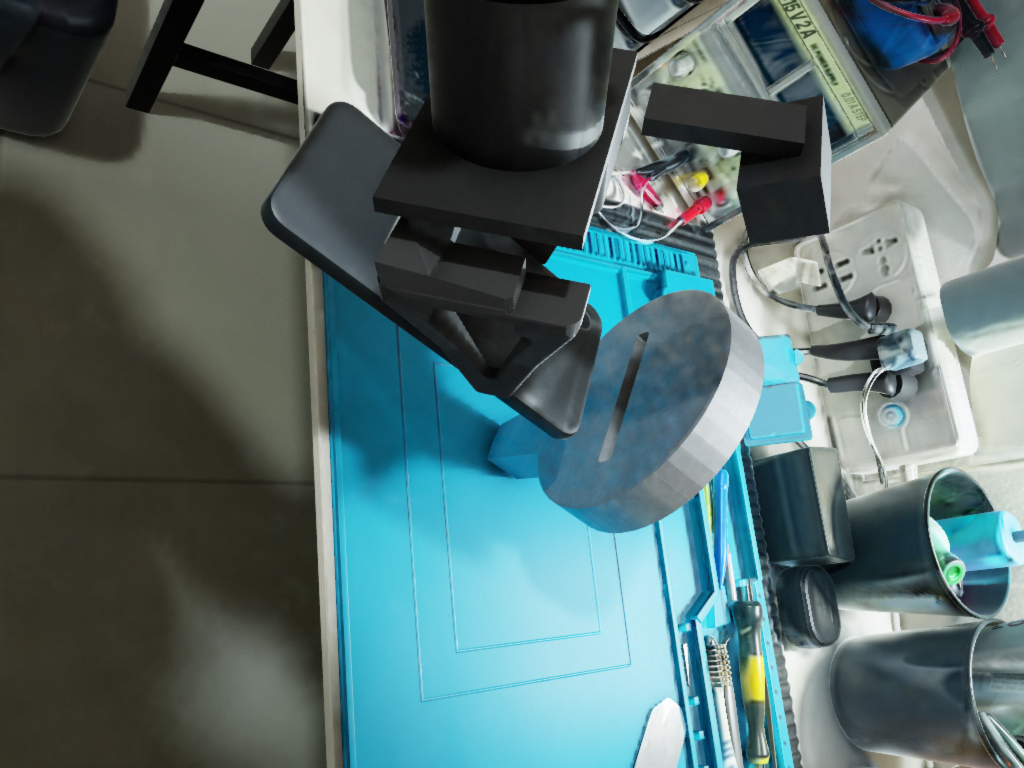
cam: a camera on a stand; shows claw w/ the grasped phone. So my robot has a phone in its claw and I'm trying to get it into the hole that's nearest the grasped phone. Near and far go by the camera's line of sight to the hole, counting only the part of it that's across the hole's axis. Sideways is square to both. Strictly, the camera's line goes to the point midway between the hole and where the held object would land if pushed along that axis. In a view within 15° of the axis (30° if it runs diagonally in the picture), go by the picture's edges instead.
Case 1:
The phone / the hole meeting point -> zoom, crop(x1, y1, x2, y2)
crop(220, 70, 750, 600)
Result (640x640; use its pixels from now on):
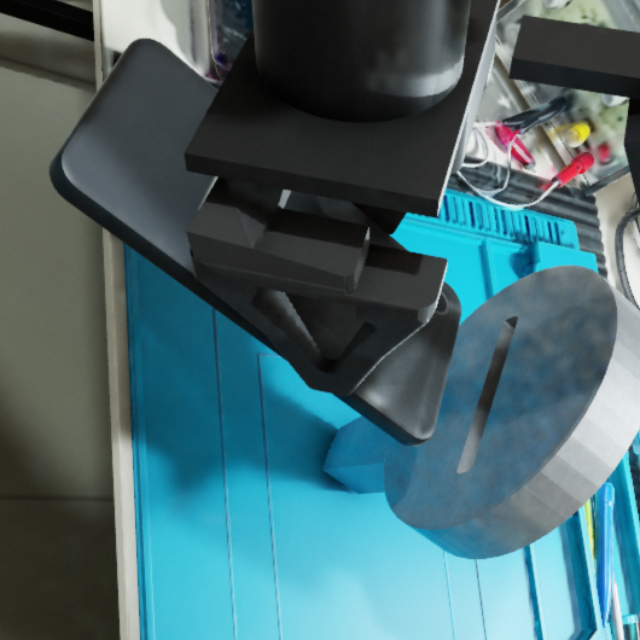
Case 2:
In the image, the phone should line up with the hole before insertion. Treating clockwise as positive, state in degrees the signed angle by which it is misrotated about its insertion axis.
-7°
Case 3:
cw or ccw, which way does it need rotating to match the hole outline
cw
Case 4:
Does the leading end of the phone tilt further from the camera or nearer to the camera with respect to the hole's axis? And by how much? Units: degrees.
Further, 1 degree
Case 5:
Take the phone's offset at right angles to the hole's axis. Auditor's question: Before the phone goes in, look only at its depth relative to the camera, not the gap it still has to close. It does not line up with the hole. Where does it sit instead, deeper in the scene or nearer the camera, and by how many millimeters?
Nearer the camera, 8.9 mm
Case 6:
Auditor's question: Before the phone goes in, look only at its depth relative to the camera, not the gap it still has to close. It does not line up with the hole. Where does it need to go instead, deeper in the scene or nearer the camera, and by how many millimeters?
Deeper in the scene, 8.9 mm
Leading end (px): (443, 373)
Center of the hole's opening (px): (488, 390)
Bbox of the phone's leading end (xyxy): [421, 309, 463, 445]
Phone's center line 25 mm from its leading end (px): (396, 336)
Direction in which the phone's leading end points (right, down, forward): [0.73, 0.55, 0.41]
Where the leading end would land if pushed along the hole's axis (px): (489, 409)
